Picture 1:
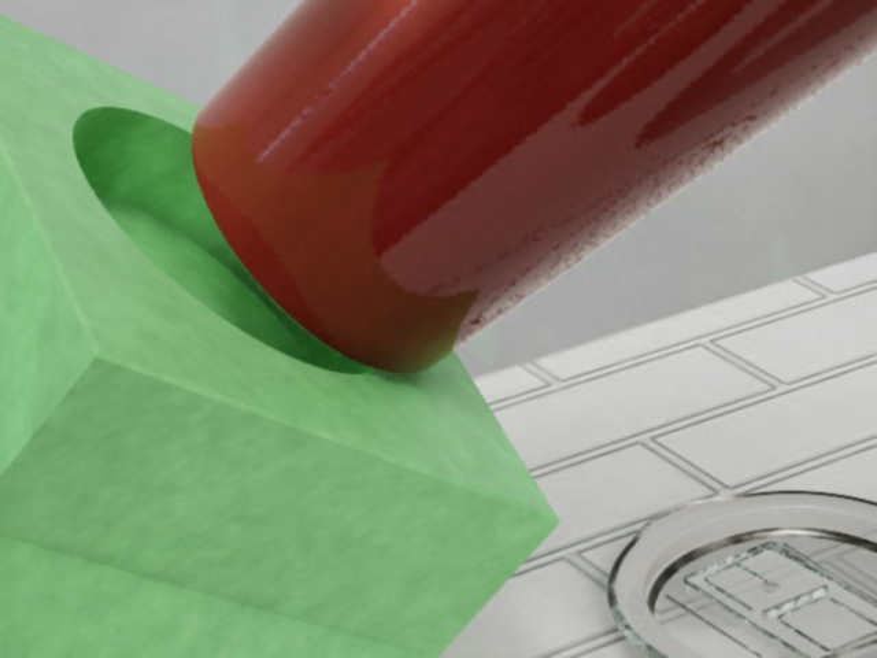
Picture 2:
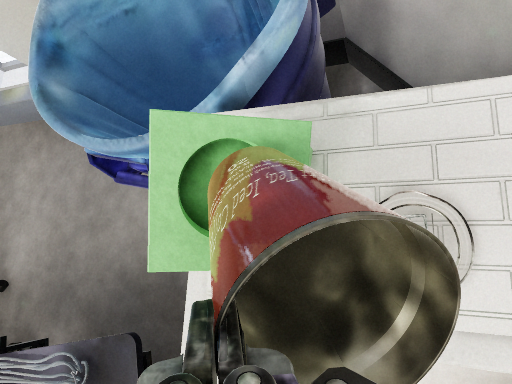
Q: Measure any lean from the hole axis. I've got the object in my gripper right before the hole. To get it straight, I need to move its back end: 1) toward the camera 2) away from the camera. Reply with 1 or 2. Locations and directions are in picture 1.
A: 2

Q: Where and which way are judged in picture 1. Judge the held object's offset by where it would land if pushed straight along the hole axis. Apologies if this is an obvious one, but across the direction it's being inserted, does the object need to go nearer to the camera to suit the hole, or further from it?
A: nearer

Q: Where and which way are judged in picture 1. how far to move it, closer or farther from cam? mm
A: closer, 10.8 mm

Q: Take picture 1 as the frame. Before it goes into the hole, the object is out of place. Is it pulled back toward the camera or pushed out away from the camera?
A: Pushed out

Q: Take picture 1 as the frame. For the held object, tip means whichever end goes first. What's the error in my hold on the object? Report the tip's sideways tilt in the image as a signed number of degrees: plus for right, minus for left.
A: -8°

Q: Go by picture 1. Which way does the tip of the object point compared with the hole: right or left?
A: Left

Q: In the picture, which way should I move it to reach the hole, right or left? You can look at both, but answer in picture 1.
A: left

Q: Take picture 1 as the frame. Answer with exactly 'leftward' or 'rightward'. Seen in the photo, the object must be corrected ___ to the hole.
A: leftward

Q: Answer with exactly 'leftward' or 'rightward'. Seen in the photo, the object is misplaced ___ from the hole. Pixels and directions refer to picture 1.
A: rightward
